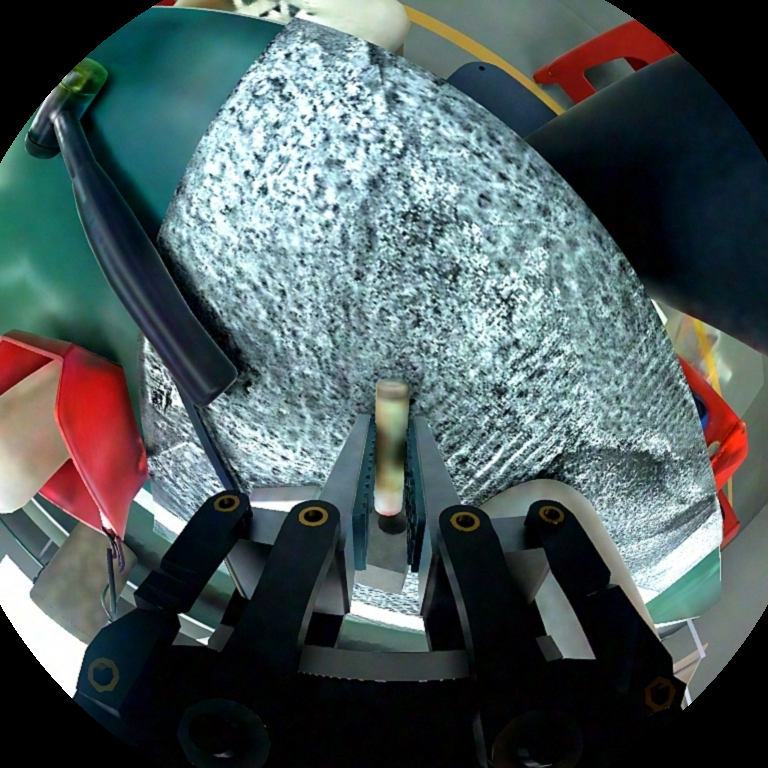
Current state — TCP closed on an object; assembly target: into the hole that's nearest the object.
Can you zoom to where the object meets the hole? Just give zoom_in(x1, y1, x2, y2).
zoom_in(320, 410, 480, 570)
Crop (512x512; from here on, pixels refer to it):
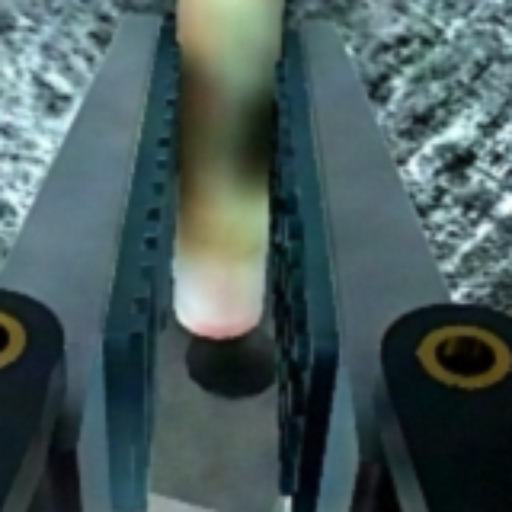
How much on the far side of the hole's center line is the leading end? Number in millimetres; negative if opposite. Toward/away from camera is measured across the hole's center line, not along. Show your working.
Leading end at [218, 314], hole at [234, 359]
Gap along the axis ≈ 1.9 mm
Pushed straight in, it lands at [217, 323]
Its miss has a component of 35.7 px farther from the camera
Scale that way ≈ 5.3 px/mm
Offset = 35.7 / 5.3 = 6.7 mm
Final answer: +6.7
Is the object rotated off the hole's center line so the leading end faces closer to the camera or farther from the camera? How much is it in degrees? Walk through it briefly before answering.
Leading end at [218, 314]
30 mm back along its center line: [225, 143]
If it were straight, that would be at [225, 163]
The difference has a component of 21.8 px farther from the camera
At about 5.09 px/mm, that's 21.8 / 5.09 = 4.3 mm
Its back end leans asin(4.3 / 30) = 8° that way, so its leading end points closer to the camera
Final answer: Closer, 8 deg
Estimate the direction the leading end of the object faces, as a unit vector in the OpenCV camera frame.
[-0.02, 0.95, 0.32]
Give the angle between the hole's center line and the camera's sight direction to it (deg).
37 deg
